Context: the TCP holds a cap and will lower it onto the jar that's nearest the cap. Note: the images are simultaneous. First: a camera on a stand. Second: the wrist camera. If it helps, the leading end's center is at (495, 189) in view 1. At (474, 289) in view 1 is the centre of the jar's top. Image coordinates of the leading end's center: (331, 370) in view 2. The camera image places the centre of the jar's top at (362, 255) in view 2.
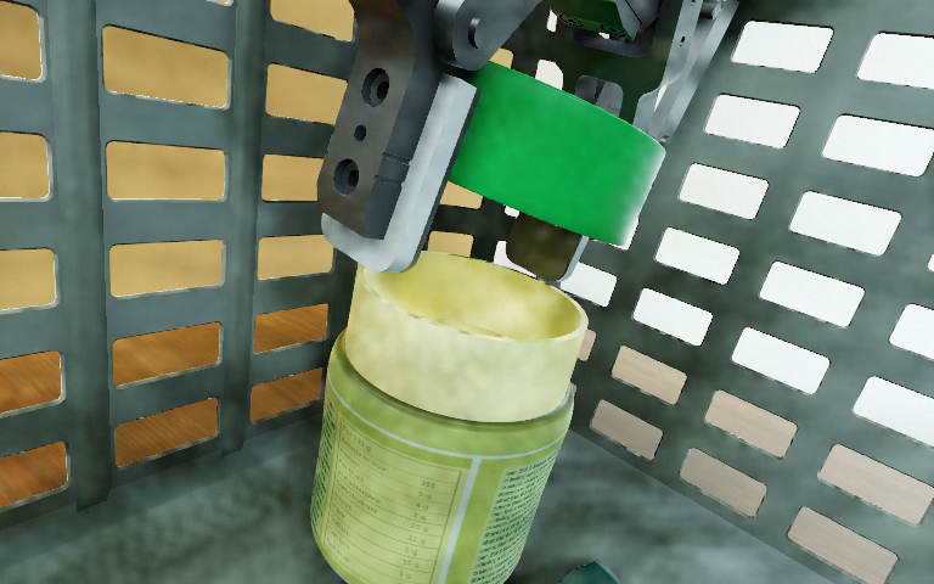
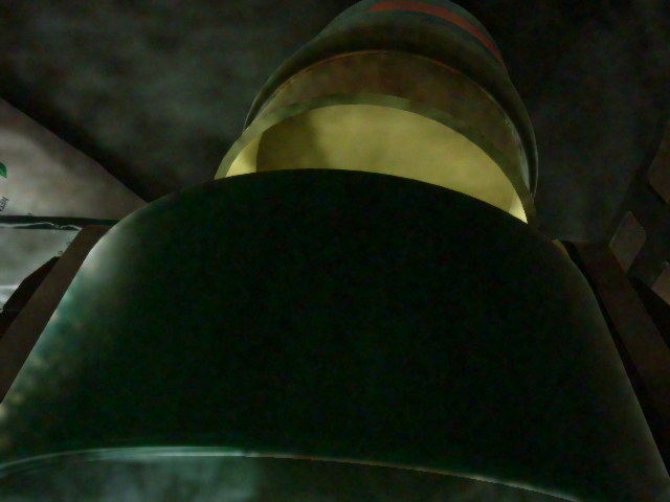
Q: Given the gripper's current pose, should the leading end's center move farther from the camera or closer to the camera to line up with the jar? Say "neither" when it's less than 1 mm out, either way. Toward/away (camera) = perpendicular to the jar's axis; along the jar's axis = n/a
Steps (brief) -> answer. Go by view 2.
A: View 2: leading end at (331, 370), jar at (362, 255)
View 1: leading end at (495, 189), jar at (474, 289)
Let g be the gap along the axis, d the offset away from view 2's camera, and s the offset to the right in view 2
s ≈ -0.4 mm
In view 2 it looks 17.0 mm out along the axis: 0.65 g + 0.76 d = 17.0
In view 1 it looks 25.3 mm out along the axis: 0.95 g - 0.21 d + 0.23 s = 25.3
Solving: g = 26.6 mm, d = -0.4 mm
Final answer: neither
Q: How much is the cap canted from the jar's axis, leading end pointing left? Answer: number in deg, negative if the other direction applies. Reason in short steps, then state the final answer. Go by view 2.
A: Leading end at (331, 370)
10 mm back along its center line: (326, 442)
If it were straight, that would be at (314, 438)
The difference has a component of 12.6 px right
At about 8.03 px/mm, that's 12.6 / 8.03 = 1.6 mm
Its rear end leans asin(1.6 / 10) = 9° that way, so its leading end points left
Final answer: 9
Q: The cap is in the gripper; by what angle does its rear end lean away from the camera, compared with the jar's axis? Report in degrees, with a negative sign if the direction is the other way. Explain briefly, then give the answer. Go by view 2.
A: Leading end at (331, 370)
10 mm back along its center line: (326, 442)
If it were straight, that would be at (314, 438)
The difference has a component of 2.6 px farther from the camera
At about 3.71 px/mm, that's 2.6 / 3.71 = 0.7 mm
Its rear end leans asin(0.7 / 10) = 4° that way, so its leading end points closer to the camera
Final answer: 4
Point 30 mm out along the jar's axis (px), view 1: (501, 176)
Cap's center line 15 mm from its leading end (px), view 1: (519, 130)
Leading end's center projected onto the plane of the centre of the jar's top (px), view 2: (361, 252)
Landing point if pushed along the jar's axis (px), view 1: (471, 288)
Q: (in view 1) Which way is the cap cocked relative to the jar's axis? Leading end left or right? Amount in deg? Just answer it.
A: 9 degrees left
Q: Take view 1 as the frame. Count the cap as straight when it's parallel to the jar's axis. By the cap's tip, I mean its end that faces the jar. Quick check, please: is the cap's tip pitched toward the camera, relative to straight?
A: Yes
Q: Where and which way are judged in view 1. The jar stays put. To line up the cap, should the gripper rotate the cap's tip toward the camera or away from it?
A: Rotate the tip 4° away from the camera.
